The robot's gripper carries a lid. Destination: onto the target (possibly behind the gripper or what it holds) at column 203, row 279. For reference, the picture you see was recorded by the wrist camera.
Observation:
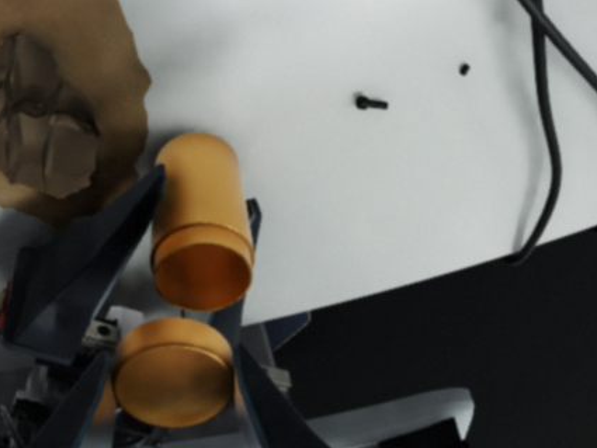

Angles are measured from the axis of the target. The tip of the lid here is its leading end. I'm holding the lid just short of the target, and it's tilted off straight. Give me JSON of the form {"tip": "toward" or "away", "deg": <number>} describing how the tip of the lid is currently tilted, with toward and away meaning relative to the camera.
{"tip": "away", "deg": 12}
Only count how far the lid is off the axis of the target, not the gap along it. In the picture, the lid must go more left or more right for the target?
More right
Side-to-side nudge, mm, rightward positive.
9 mm
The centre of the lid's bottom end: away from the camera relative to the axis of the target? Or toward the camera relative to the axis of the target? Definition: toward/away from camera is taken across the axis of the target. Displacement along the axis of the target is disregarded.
Away
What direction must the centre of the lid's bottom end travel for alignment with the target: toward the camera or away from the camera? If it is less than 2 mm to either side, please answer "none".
Toward
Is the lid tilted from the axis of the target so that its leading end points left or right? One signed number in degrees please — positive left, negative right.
1
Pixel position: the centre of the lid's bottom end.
(173, 363)
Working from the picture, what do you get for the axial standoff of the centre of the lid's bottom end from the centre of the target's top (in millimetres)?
28 mm
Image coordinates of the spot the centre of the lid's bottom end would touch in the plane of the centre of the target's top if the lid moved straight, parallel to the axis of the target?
(174, 291)
